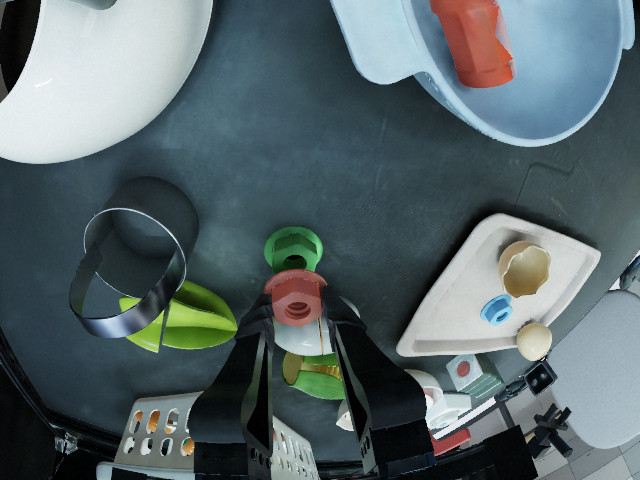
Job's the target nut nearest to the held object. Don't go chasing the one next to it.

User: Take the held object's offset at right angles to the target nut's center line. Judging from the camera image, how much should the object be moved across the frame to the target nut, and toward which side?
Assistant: 1.0 mm toward the right

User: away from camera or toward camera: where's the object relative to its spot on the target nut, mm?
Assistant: away from camera, 8.0 mm

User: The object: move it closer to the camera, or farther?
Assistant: Closer
